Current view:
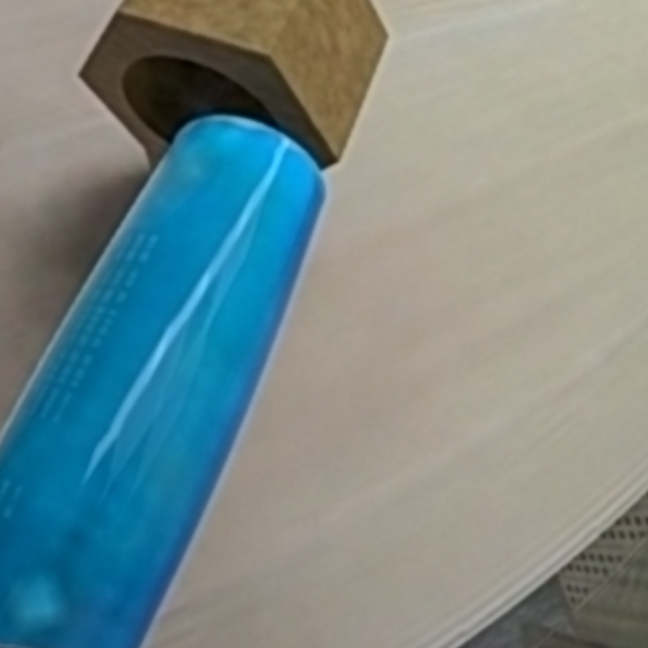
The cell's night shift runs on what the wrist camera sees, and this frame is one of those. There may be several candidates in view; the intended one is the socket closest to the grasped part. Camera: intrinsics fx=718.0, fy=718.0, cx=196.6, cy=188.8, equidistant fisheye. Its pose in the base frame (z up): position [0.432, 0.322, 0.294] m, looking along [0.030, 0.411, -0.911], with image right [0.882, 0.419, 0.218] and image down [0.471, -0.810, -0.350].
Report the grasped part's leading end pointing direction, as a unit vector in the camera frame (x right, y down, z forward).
[0.40, -0.76, 0.52]
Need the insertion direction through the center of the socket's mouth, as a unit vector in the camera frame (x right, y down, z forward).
[0.42, -0.81, 0.41]
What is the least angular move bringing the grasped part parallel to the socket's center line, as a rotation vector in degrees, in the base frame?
[7, 0, 0]
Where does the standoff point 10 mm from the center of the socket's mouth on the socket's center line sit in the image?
(184, 144)
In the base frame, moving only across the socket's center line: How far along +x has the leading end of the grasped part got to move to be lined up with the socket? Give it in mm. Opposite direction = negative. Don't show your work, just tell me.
-19
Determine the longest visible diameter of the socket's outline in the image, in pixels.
177
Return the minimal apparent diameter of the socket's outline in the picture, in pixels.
88
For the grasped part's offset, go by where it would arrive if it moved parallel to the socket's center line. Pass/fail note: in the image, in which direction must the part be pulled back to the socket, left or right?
Left
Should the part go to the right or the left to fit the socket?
It should go to the left.
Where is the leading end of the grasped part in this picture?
(250, 171)
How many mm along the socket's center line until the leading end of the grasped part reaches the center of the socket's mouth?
9 mm
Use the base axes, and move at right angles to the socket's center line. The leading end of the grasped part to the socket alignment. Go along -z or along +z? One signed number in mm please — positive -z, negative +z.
4
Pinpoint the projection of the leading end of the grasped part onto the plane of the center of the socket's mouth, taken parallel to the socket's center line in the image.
(263, 143)
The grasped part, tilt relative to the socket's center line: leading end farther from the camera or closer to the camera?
Farther
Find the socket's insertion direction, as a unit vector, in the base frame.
[0.00, 1.00, 0.00]
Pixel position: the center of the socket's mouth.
(200, 116)
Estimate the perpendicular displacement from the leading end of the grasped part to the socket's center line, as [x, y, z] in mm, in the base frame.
[-18.8, 0.0, -3.6]
